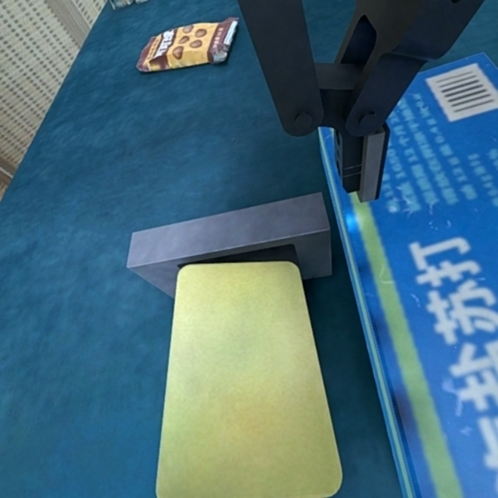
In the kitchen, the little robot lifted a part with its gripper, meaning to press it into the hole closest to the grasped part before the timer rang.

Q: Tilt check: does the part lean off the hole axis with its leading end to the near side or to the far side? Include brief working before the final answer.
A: If it were straight, the part would be seen about 65° from end-on
It's seen about 57° from end-on
Its back end leans 65 - 57 = 8° to the near side, so its leading end points to the far side
Answer: Far side
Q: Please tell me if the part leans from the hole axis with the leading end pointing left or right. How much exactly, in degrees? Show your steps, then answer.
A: Leading end at (238, 273)
50 mm back along its center line: (242, 351)
If it were straight, that would be at (242, 354)
The difference has a component of 1.0 px right
At about 1.83 px/mm, that's 1.0 / 1.83 = 0.5 mm
Its back end leans asin(0.5 / 50) = 1° that way, so its leading end points left
Answer: Left, 1 degree
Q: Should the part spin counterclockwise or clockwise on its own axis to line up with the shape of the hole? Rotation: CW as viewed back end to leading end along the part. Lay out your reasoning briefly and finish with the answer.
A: Across its leading end, its midline runs from (186, 275) to (289, 271)
Matched to the hole, that would run from (191, 283) to (289, 262)
So it's rolled about 18° clockwise
Answer: Counterclockwise
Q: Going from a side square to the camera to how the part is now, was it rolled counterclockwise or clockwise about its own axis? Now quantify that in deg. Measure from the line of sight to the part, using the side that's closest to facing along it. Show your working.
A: Across its leading end, its midline runs from (186, 275) to (289, 271)
Square to the camera, that would run from (187, 276) to (289, 270)
So it's rolled about 2° clockwise
Answer: Clockwise, 2 degrees
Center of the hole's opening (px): (239, 264)
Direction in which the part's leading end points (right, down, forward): [-0.07, -0.79, 0.61]
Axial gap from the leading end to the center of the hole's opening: 6.4 mm
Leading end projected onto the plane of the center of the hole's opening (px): (238, 264)
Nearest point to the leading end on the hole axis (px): (239, 273)
